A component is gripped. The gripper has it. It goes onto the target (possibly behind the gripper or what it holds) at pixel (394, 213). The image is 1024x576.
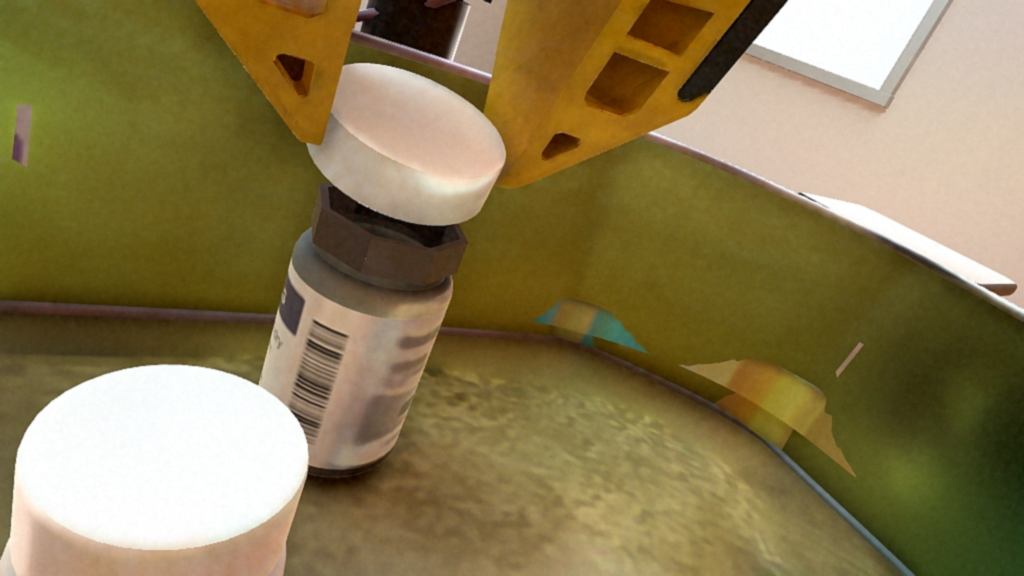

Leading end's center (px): x=399, y=166
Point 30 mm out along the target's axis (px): x=449, y=45
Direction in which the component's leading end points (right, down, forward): [-0.43, 0.69, 0.58]
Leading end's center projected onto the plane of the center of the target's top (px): x=388, y=200
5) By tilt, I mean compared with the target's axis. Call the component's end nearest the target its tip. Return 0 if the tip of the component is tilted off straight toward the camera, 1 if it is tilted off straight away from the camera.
1
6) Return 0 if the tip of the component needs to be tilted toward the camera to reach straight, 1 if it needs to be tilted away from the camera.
0
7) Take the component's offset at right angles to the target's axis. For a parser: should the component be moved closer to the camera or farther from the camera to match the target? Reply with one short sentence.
It should be moved closer to the camera.
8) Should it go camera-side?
Yes.
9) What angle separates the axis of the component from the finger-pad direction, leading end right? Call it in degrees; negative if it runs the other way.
0
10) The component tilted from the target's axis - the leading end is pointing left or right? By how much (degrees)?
Left, 4 degrees
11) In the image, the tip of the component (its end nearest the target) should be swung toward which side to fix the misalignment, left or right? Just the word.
right
